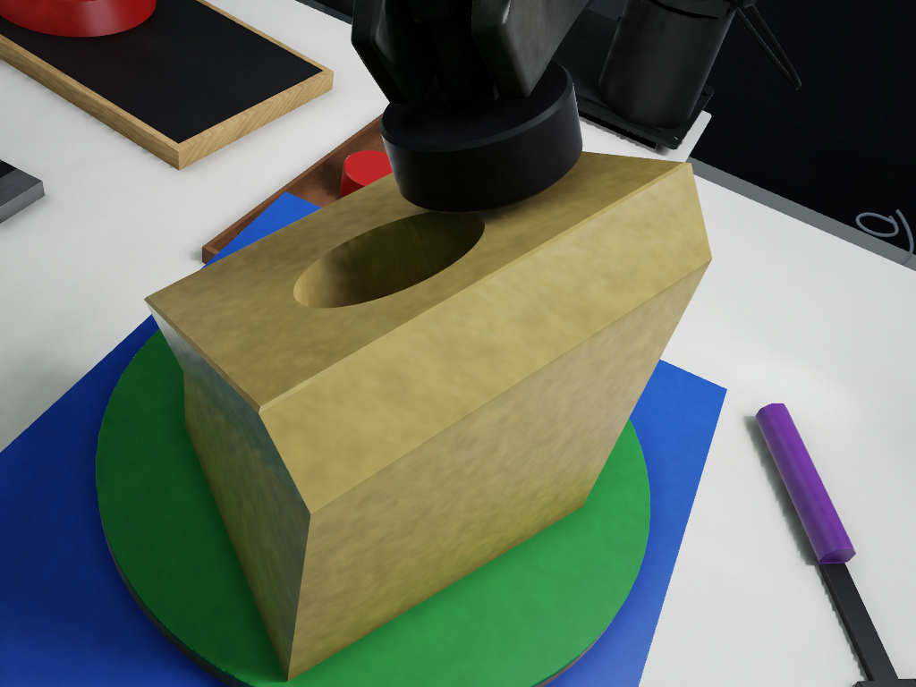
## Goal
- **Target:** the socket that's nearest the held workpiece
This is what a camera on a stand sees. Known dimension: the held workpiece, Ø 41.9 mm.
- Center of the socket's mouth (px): (388, 255)
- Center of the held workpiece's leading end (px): (489, 163)
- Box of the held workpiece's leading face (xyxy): [398, 117, 583, 216]
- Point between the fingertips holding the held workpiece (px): (434, 51)
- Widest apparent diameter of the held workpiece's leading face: 190 px
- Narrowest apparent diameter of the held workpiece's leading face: 89 px
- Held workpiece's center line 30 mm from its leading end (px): (458, 32)
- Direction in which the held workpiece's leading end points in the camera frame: [0.23, 0.75, 0.62]
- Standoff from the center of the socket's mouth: 6.4 mm
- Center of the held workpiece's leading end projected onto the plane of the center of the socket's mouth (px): (497, 189)
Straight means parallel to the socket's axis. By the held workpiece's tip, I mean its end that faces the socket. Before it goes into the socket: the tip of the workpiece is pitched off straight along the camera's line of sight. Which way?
Away from the lens
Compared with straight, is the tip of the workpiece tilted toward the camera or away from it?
The tip is tilted 12.0° away from the camera.
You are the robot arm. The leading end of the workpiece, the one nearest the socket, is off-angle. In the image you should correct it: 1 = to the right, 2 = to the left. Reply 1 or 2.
1
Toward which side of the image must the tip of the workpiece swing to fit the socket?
Right
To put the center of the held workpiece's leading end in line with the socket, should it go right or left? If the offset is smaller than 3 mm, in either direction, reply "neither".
Left
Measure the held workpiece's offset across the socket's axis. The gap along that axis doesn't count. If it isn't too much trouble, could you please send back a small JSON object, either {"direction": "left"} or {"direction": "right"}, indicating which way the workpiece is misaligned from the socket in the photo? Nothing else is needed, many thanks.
{"direction": "right"}
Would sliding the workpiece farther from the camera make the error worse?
Yes
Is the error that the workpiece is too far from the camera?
Yes
